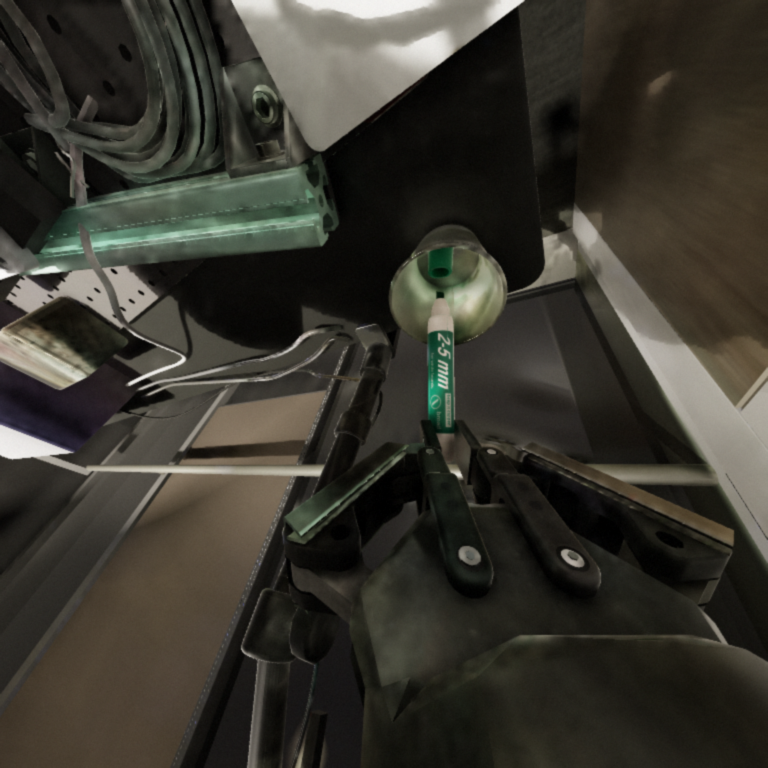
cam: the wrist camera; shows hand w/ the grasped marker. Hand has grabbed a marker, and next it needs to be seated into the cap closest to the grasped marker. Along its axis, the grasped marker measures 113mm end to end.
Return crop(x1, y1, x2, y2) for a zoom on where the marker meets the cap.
crop(400, 250, 500, 350)
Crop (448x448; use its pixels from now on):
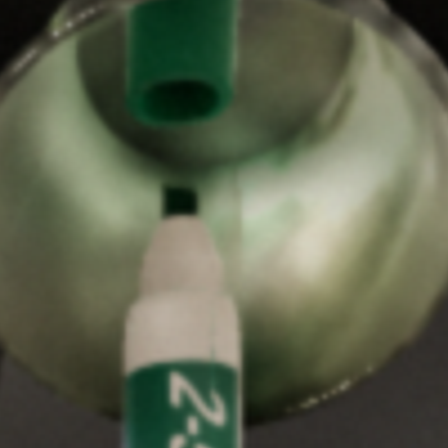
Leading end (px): (176, 186)
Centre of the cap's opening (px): (178, 101)
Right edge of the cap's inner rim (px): (220, 98)
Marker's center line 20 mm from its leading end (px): (177, 310)
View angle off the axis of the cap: 61 deg
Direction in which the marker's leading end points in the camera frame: [0.02, -0.99, 0.14]
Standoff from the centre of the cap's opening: 13.8 mm
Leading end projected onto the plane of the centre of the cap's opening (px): (177, 101)

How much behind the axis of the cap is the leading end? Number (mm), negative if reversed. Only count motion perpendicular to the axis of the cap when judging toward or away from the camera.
-0.2

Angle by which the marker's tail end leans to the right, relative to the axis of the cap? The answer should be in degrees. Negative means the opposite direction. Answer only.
1
